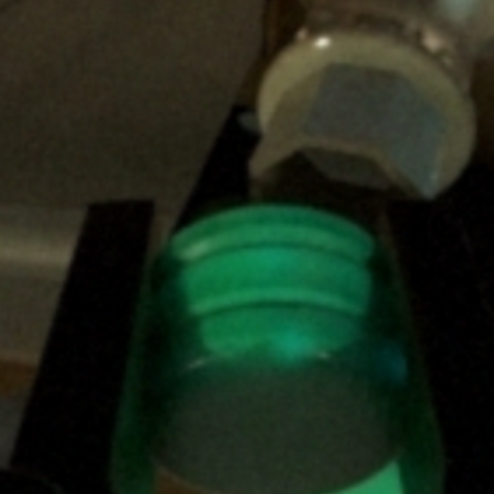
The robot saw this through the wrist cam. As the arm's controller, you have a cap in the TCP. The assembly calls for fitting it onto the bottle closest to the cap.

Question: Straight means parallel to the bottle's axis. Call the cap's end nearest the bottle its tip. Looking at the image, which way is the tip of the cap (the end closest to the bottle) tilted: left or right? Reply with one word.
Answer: left
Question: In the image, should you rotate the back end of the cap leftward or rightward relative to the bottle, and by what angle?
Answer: Leftward, 16°
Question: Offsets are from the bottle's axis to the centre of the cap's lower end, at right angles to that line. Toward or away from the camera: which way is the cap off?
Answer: Away from the camera
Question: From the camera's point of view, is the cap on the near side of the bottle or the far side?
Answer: The far side.
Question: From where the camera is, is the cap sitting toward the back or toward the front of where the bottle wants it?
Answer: back
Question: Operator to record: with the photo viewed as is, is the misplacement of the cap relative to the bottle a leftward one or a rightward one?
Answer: Leftward
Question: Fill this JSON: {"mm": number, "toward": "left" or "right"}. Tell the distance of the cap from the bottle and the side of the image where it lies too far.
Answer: {"mm": 4, "toward": "left"}
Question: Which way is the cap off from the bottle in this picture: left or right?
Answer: left
